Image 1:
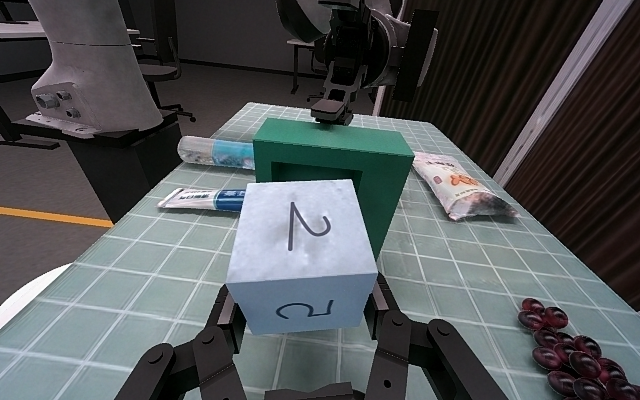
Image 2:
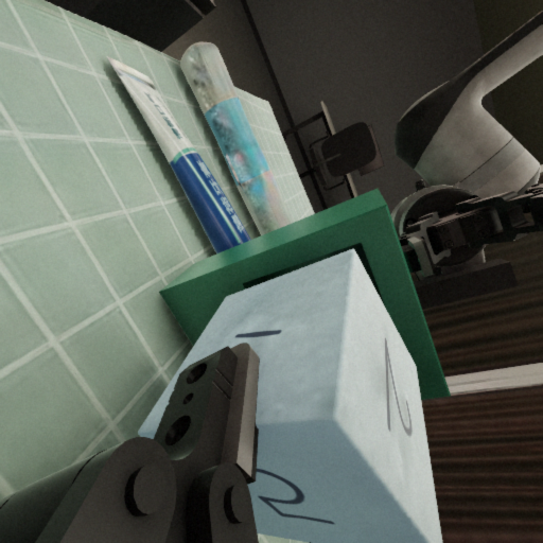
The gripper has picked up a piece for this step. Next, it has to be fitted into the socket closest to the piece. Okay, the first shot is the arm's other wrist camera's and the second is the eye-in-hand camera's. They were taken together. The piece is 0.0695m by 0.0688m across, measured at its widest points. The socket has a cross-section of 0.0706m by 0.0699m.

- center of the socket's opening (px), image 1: (313, 202)
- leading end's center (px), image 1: (302, 216)
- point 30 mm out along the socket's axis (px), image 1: (311, 226)
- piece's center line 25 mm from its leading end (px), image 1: (303, 242)
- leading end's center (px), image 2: (317, 329)
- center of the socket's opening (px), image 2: (321, 318)
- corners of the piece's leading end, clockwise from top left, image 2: (225, 296), (354, 247), (416, 365), (293, 383)
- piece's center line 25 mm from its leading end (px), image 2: (308, 371)
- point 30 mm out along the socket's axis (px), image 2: (315, 352)
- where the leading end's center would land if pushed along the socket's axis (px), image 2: (321, 305)
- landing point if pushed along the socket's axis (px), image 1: (304, 198)

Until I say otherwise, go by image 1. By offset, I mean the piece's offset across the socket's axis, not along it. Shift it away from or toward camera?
Away

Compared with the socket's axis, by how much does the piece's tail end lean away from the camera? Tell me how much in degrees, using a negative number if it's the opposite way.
6

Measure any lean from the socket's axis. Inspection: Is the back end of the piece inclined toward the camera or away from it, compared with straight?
The back end is inclined 6° away from the camera.

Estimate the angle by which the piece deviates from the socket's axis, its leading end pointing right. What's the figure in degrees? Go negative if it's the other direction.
-8

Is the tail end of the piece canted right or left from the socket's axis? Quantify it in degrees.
8° right

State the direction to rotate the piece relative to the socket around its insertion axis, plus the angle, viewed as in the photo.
clockwise, 5°

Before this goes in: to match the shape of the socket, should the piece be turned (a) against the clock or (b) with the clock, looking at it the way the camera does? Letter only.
b

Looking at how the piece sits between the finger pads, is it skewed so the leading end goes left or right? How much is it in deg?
0°
